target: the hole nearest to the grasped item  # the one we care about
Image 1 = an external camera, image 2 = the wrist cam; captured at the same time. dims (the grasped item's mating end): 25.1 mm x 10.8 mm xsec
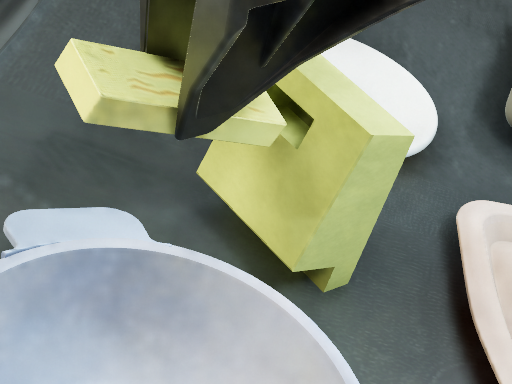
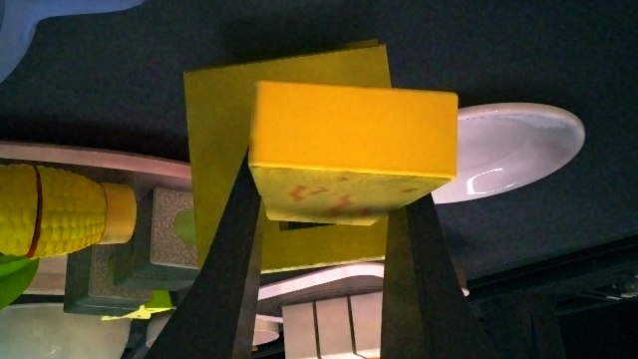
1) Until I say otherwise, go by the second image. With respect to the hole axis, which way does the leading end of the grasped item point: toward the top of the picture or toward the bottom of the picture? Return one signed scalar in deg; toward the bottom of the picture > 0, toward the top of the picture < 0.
-1
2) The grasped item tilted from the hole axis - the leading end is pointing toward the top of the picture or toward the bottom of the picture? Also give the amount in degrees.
1° up
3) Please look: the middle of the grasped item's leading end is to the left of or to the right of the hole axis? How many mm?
1.1 mm left
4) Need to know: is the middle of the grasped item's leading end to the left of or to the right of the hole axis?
Left
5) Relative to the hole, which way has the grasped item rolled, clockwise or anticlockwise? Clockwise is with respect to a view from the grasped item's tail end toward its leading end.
Clockwise
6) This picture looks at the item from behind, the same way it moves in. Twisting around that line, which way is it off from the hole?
Clockwise.
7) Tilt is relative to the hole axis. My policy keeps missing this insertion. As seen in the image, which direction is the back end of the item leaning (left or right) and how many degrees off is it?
Right, 7 degrees
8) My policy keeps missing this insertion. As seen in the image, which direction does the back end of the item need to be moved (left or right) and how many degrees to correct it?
Left, 7 degrees
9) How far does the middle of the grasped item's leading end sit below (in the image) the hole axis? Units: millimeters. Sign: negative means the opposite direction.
1.4
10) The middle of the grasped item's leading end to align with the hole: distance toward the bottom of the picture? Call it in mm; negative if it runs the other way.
-1.4
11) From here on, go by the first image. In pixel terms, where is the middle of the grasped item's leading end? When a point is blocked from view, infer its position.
(262, 110)
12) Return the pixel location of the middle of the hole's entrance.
(281, 112)
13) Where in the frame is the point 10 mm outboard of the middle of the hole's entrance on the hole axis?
(262, 111)
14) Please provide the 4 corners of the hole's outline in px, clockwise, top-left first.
(265, 74), (314, 119), (297, 150), (249, 104)
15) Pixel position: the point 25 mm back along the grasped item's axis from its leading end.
(207, 101)
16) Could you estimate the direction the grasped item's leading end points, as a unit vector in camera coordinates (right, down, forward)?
[0.72, 0.07, 0.69]
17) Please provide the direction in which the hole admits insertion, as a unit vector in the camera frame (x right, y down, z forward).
[0.66, -0.03, 0.75]
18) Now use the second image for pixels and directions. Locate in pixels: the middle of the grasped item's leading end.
(320, 201)
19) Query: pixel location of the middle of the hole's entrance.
(327, 201)
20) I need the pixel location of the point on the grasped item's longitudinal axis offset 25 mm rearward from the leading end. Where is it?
(327, 186)
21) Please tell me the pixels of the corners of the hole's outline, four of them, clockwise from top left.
(274, 184), (375, 171), (381, 218), (279, 231)
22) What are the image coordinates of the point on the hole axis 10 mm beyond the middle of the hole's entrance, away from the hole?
(325, 196)
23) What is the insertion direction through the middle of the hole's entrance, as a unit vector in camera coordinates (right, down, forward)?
[0.07, 0.16, 0.98]
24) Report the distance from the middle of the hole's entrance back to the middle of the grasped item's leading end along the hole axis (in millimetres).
11.7
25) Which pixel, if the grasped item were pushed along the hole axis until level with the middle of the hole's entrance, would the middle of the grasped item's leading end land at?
(323, 206)
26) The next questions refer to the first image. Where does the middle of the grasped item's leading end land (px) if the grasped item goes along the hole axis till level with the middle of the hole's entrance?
(285, 111)
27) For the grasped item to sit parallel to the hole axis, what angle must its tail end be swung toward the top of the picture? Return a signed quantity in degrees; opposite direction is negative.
-5
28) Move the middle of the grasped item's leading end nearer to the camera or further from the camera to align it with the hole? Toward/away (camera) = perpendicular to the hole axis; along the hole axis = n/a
Further
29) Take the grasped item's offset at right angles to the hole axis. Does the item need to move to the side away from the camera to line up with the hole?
Yes
